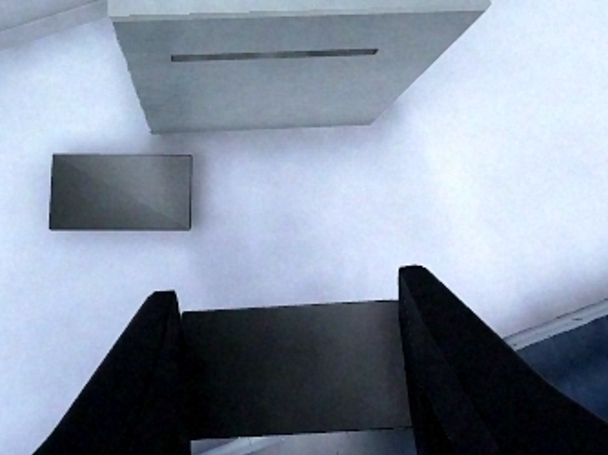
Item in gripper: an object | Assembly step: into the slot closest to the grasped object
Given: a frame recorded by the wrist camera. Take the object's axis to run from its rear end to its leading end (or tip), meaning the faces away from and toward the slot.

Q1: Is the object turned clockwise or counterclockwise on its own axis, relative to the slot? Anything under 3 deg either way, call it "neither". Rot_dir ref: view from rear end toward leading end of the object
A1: counterclockwise
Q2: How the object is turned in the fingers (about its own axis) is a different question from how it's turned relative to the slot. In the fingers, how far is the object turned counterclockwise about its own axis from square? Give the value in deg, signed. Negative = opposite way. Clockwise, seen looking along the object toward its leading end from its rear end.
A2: 1
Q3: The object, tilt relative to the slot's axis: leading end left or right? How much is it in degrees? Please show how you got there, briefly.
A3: Leading end at (292,305)
10 mm back along its center line: (296,388)
If it were straight, that would be at (296,388)
The difference has a component of 0.1 px right
At about 8.07 px/mm, that's 0.1 / 8.07 = 0.0 mm
Its rear end leans asin(0.0 / 10) = 0° that way
Answer: 0 deg
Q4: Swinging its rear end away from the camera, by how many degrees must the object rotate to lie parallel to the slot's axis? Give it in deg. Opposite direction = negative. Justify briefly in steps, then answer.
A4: Leading end at (292,305)
10 mm back along its center line: (296,388)
If it were straight, that would be at (296,388)
The difference has a component of 0.1 px closer to the camera
At about 0.91 px/mm, that's 0.1 / 0.91 = 0.1 mm
Its rear end leans asin(0.1 / 10) = 1° that way, so its leading end points farther from the camera
Answer: 1
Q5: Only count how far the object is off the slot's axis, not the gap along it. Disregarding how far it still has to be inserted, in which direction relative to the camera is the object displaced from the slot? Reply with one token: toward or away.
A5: toward
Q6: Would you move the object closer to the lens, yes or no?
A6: No
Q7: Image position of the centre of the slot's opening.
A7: (275,55)
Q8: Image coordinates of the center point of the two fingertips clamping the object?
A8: (290,315)
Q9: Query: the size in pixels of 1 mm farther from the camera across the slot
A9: 1.7
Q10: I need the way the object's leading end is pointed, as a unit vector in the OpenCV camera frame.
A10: [-0.06, -0.97, 0.24]
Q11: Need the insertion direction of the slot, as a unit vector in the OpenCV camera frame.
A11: [-0.05, -0.97, 0.22]
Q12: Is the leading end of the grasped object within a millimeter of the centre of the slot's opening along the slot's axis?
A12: no
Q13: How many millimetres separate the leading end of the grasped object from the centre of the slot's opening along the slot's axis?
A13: 34.2 mm
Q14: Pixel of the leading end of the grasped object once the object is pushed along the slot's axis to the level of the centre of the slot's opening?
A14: (277,43)
